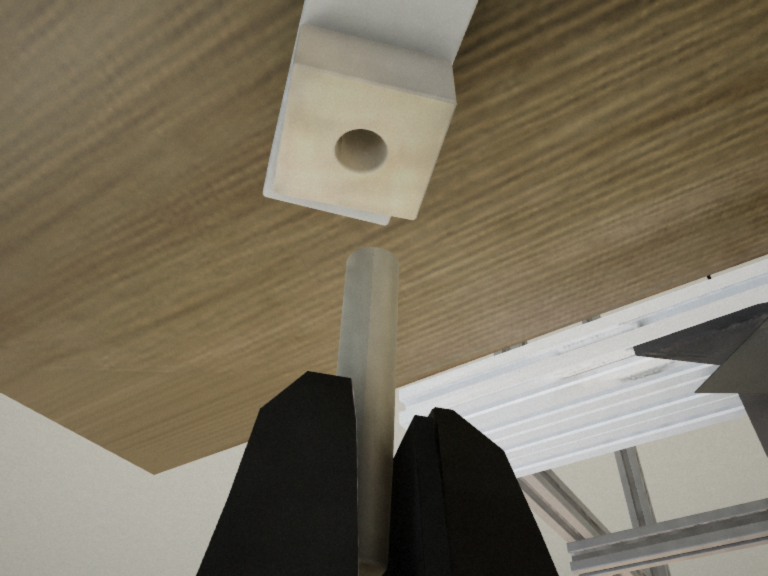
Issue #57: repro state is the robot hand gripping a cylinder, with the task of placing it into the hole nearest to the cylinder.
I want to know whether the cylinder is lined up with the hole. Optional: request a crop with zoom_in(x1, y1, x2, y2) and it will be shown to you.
zoom_in(150, 60, 550, 460)
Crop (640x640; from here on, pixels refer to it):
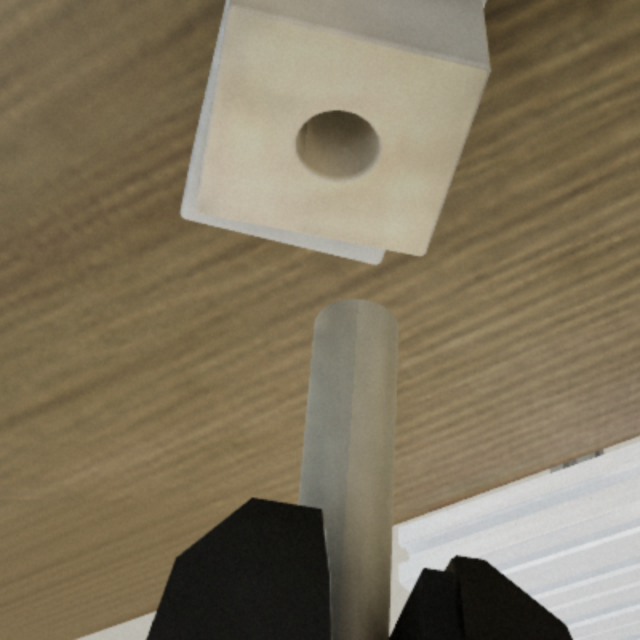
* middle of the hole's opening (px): x=337, y=147
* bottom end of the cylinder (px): x=356, y=326
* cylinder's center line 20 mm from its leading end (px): x=346, y=491
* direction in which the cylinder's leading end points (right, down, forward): [0.04, -0.79, 0.61]
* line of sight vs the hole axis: 36.0 degrees
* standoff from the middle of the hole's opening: 26.0 mm
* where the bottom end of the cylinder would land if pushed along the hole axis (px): x=360, y=172
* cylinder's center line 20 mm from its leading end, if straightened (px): x=352, y=481

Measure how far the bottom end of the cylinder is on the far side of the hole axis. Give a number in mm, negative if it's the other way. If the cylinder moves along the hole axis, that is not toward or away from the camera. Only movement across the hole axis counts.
+3.5

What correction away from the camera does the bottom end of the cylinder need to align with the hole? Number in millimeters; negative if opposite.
-3.5

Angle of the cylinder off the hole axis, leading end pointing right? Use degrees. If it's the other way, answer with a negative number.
+1.4

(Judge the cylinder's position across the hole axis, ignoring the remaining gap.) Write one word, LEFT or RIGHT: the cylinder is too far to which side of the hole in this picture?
RIGHT

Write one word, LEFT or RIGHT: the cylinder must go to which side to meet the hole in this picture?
LEFT

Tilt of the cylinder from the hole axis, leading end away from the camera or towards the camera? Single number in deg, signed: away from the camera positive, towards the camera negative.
-5.0

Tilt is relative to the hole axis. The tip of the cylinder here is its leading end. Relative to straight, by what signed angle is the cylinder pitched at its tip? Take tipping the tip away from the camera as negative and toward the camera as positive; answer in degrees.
+5.0°
